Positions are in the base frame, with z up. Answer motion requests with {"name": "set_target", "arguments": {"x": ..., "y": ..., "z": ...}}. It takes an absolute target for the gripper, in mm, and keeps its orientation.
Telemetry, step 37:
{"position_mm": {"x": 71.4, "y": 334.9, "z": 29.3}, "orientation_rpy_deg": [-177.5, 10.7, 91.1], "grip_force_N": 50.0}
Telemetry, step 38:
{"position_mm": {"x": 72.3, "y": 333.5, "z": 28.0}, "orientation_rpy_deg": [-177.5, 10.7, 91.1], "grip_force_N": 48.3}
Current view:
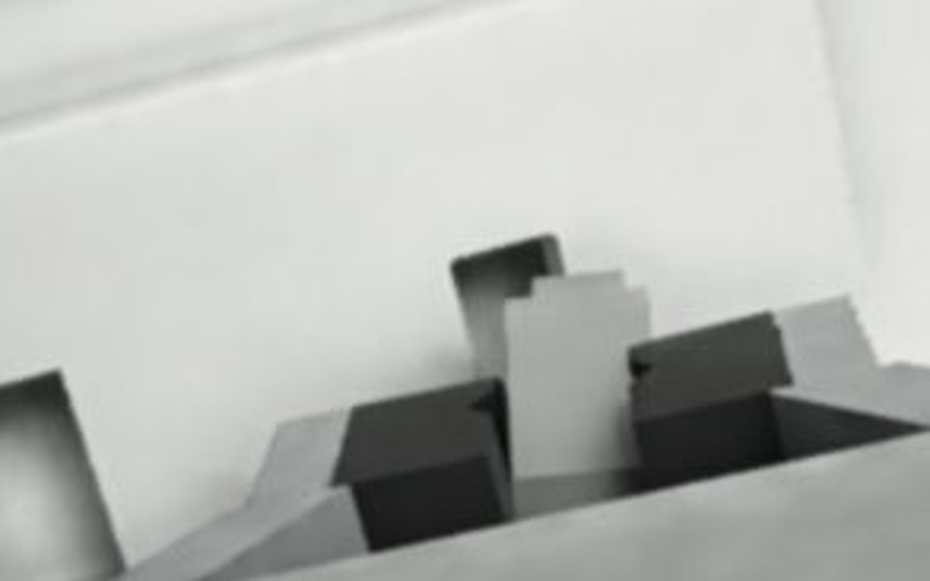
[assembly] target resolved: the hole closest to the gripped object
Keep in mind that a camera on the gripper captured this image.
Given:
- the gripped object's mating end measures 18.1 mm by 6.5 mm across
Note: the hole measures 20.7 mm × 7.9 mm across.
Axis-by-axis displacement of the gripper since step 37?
{"x": 0.9, "y": -1.4, "z": -1.3}
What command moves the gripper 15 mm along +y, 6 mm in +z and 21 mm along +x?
{"name": "set_target", "arguments": {"x": 93.3, "y": 348.5, "z": 34.0}}
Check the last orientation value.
[-177.5, 10.7, 91.1]
